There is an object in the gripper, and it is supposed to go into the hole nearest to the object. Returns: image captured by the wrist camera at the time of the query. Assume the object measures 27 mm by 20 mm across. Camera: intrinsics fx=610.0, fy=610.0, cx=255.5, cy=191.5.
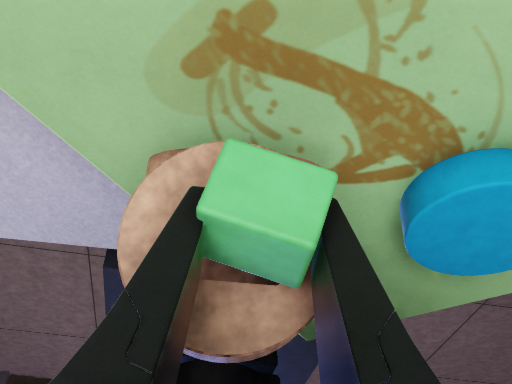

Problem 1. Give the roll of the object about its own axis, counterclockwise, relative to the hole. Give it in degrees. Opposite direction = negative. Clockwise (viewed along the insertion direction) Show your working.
Across its leading end, its midline runs from [210, 222] to [310, 256]
Matched to the hole, that would run from [207, 234] to [312, 243]
So it's rolled about 15° clockwise
Final answer: -15

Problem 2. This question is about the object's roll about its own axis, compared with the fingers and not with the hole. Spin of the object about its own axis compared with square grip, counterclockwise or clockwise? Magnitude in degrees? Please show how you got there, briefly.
Across its leading end, its midline runs from [210, 222] to [310, 256]
Square in the fingers, that would run from [207, 234] to [312, 243]
So it's rolled about 15° clockwise
Final answer: Clockwise, 15 degrees

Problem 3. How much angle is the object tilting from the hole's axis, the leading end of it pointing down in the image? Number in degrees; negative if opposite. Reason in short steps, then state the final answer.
Leading end at [260, 239]
20 mm back along its center line: [266, 203]
If it were straight, that would be at [265, 215]
The difference has a component of 12.3 px up in the image
At about 4.21 px/mm, that's 12.3 / 4.21 = 2.9 mm
Its tail end leans asin(2.9 / 20) = 8° that way, so its leading end points down in the image
Final answer: +8

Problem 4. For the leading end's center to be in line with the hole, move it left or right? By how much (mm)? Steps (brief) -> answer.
Leading end at [260, 239], hole at [229, 242]
Gap along the axis ≈ 2.2 mm
Pushed straight in, it lands at [259, 241]
Its miss has a component of 30.1 px right
Scale that way ≈ 3.86 px/mm
Offset = 30.1 / 3.86 = 7.8 mm
Final answer: Left, 7.8 mm

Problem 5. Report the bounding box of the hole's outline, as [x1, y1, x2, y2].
[171, 199, 284, 285]

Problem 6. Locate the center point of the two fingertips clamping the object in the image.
[253, 204]

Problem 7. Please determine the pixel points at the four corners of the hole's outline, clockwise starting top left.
[180, 199], [284, 208], [280, 285], [171, 277]

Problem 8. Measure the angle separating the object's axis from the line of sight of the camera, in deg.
24 degrees

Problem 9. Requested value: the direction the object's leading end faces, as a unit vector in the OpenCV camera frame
[-0.07, 0.47, 0.88]

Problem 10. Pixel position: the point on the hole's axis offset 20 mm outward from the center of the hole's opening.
[230, 219]

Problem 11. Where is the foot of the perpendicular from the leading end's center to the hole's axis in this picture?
[229, 239]

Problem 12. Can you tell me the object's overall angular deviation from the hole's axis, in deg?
8 degrees
